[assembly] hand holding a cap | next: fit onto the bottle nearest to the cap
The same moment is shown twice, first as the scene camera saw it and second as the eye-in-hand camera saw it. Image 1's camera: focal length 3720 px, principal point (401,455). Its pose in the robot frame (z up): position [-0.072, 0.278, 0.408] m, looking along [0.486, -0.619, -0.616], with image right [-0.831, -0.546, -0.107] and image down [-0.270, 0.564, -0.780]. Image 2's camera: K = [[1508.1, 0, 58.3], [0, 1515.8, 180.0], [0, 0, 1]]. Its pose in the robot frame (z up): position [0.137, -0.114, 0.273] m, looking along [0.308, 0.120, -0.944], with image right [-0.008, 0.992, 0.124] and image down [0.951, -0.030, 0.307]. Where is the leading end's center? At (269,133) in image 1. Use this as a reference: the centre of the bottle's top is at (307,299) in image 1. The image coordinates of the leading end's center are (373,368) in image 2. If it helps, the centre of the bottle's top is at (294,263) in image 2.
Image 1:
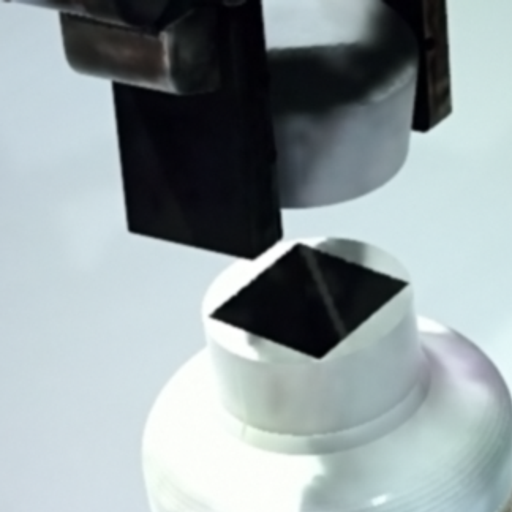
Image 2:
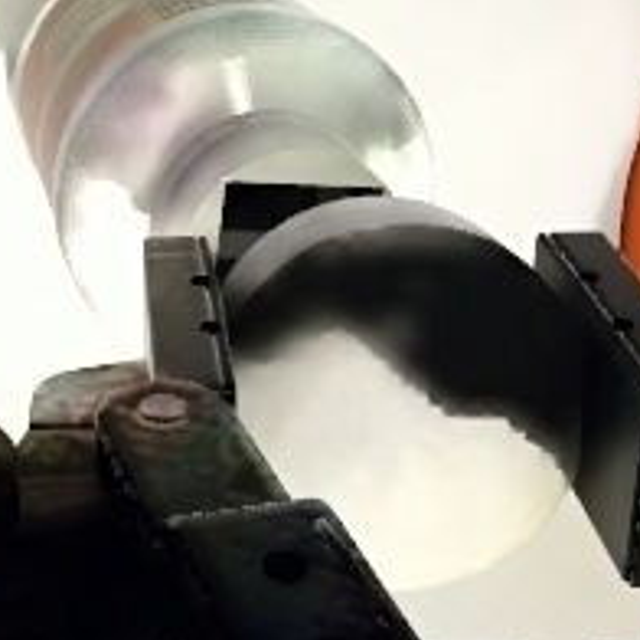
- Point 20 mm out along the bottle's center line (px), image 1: (290,185)
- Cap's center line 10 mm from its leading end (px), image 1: (275,71)
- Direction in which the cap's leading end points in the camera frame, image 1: [-0.09, 0.80, 0.59]
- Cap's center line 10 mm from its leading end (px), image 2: (390,396)
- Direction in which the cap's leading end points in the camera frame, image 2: [0.02, -0.16, 0.99]
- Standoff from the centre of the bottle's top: 29.0 mm
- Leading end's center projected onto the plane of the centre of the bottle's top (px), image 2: (301,273)
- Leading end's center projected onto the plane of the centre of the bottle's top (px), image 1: (295,300)
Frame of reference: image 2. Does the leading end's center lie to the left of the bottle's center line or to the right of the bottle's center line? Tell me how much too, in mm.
1.0 mm right
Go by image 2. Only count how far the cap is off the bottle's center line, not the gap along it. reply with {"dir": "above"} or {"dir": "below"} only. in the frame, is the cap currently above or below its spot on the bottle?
{"dir": "below"}
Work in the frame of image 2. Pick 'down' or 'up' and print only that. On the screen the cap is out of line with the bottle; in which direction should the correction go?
up
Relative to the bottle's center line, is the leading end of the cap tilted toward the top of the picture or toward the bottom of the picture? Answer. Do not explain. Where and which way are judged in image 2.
Down
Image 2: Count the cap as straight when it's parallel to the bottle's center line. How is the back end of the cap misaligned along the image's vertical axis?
Tilted up
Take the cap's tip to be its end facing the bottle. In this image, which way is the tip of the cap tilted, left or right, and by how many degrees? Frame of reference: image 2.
Right, 8.0 degrees
